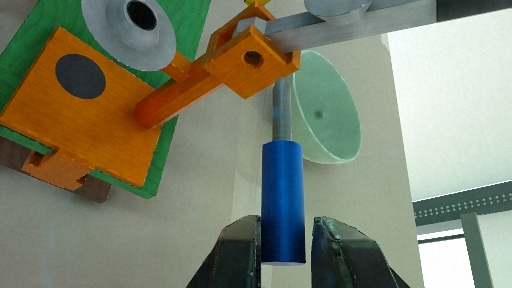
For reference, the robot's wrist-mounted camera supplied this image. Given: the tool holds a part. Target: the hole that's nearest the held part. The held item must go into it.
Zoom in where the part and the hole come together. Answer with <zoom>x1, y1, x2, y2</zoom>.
<zoom>200, 0, 380, 180</zoom>
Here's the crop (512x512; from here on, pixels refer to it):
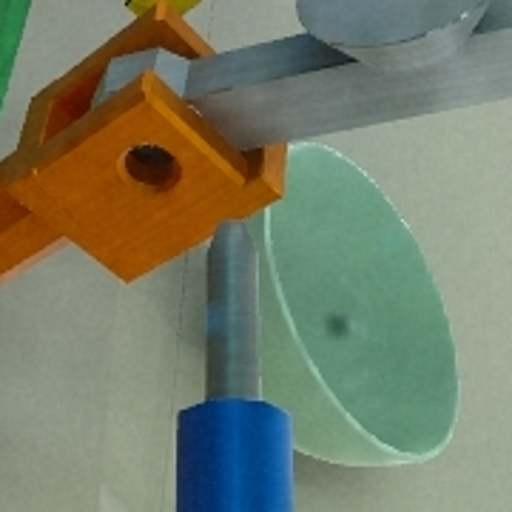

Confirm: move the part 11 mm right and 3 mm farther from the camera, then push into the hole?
No. That move goes the wrong way. Swing the part's rear end 6 degrees left and 10 degrees closer to the camera, pivoting on its leading end. Shift the part 11 mm left and 3 mm farther from the camera. Then push it straight in.
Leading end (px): (231, 226)
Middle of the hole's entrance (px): (149, 168)
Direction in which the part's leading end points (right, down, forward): [0.02, -0.92, 0.39]
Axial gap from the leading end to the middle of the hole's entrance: 11 mm
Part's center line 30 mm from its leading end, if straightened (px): (207, 445)
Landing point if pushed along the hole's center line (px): (239, 162)
